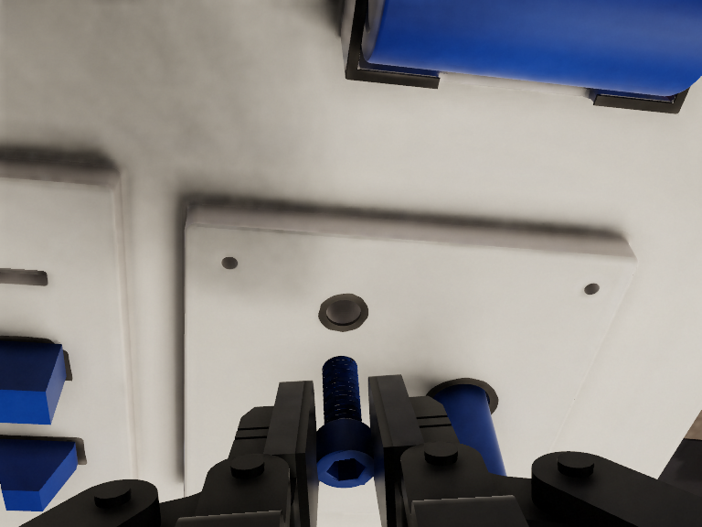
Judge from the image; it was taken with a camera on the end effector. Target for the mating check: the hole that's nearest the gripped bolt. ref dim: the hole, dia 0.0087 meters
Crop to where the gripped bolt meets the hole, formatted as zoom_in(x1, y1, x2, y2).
zoom_in(180, 237, 470, 527)
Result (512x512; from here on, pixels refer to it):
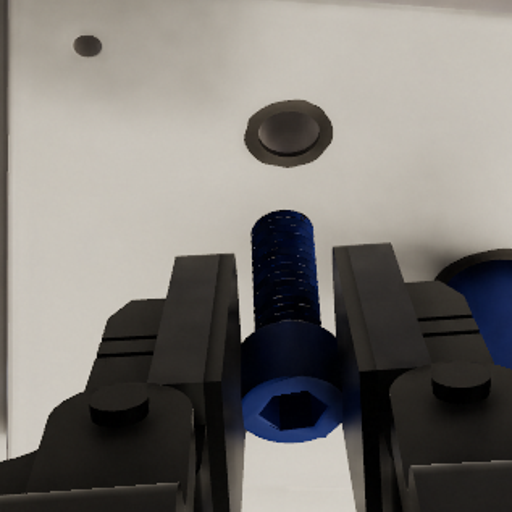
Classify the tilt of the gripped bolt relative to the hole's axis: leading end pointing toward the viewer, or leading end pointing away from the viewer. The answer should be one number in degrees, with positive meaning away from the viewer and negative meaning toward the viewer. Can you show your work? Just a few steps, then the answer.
Leading end at (282, 229)
20 mm back along its center line: (289, 352)
If it were straight, that would be at (289, 352)
The difference has a component of 0.4 px toward the viewer
At about 5.42 px/mm, that's 0.4 / 5.42 = 0.1 mm
Its back end leans asin(0.1 / 20) = 0° that way
Final answer: 0
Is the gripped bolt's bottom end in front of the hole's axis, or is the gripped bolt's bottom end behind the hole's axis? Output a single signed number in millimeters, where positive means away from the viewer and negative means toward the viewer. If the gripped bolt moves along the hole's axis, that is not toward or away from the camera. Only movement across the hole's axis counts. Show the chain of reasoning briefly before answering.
Leading end at (282, 229), hole at (289, 134)
Gap along the axis ≈ 19.9 mm
Pushed straight in, it lands at (275, 127)
Its miss has a component of 8.4 px toward the viewer
Scale that way ≈ 5.24 px/mm
Offset = 8.4 / 5.24 = 1.6 mm
Final answer: -1.6
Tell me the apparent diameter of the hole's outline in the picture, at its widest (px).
62 px
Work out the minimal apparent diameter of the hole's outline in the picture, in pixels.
46 px
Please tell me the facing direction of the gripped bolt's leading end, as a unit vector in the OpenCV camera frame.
[-0.06, -0.62, 0.78]
